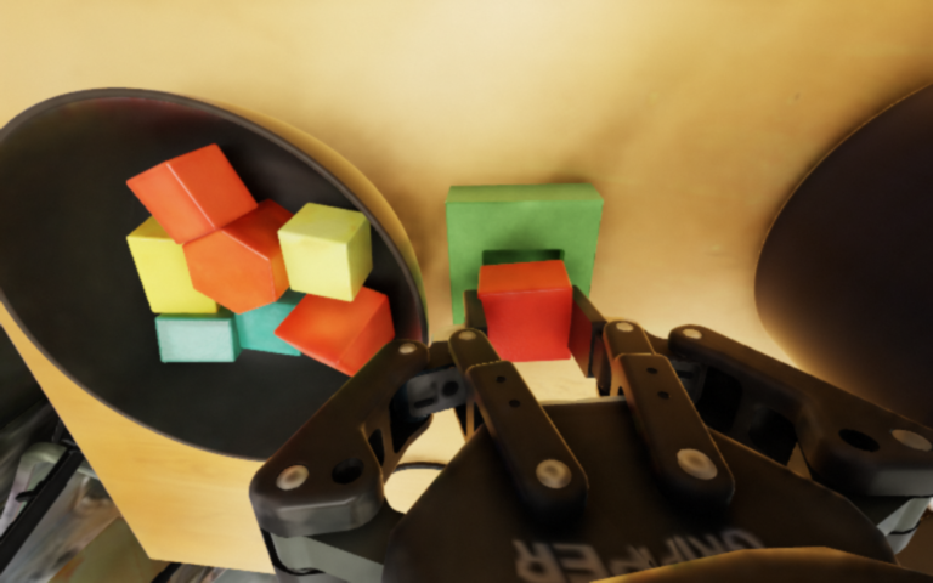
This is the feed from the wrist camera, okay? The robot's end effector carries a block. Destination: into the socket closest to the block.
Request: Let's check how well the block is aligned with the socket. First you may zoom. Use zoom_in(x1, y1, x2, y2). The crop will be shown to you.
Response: zoom_in(450, 200, 610, 360)
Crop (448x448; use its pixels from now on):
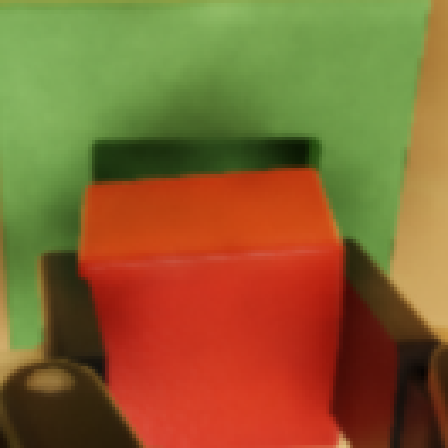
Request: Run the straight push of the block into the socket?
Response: Not yet. Turn the block 5 degrees clockwise, as seen from its tail end. Shift the block 2 mm to the near side. Then push it straight in.
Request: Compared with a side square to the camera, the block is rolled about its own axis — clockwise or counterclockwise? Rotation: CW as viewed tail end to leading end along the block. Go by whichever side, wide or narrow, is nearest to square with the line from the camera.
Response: Clockwise
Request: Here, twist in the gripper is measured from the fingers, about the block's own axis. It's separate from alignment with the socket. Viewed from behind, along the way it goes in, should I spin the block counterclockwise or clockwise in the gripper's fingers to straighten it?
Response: clockwise
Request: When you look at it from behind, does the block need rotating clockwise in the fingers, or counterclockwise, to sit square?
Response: clockwise
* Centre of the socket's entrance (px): (201, 236)
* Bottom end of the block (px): (204, 271)
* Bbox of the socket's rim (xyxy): [90, 137, 322, 325]
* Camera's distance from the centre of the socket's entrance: 18.5 cm
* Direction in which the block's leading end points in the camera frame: [0.07, -0.49, 0.87]
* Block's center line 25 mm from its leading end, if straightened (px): (215, 364)
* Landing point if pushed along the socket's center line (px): (201, 244)
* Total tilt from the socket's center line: 2 degrees
